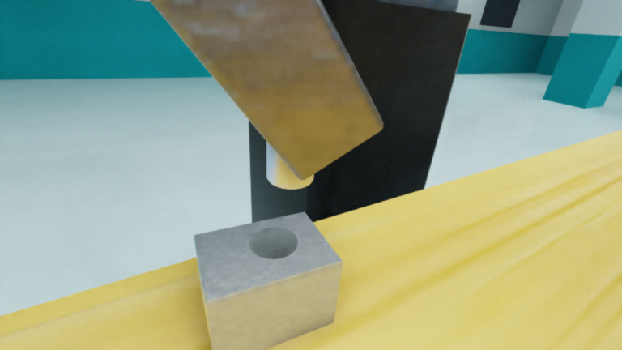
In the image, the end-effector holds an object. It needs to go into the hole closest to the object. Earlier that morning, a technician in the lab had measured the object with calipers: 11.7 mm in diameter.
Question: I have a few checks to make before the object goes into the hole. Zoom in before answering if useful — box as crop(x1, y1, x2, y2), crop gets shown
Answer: crop(220, 140, 360, 280)
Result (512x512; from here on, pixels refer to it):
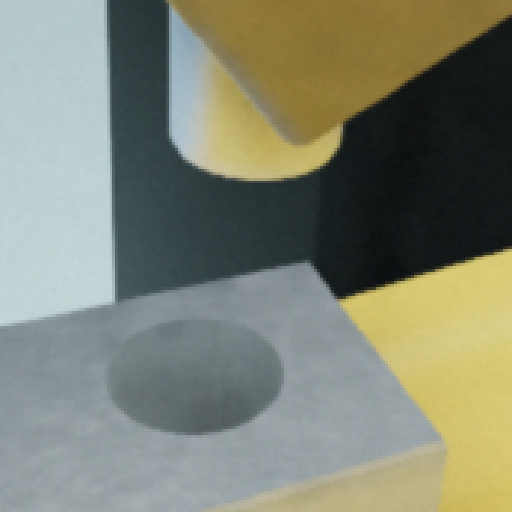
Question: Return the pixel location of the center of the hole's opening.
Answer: x=195, y=372
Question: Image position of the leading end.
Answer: x=255, y=138
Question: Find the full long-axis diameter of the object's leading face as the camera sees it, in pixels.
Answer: 170 px
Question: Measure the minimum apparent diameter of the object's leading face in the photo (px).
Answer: 82 px
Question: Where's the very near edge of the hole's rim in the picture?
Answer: x=192, y=435
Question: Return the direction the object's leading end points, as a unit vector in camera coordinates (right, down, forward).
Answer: [-0.07, 0.88, 0.47]
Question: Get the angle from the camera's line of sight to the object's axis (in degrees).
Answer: 61°
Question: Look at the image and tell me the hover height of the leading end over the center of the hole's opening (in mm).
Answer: 20 mm
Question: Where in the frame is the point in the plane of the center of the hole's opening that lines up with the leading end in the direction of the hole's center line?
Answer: x=246, y=371
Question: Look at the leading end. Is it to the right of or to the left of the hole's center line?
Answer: Right
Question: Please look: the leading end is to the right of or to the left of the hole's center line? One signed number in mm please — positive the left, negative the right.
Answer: -4
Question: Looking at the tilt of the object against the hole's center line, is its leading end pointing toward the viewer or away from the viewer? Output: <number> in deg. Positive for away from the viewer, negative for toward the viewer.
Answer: 1
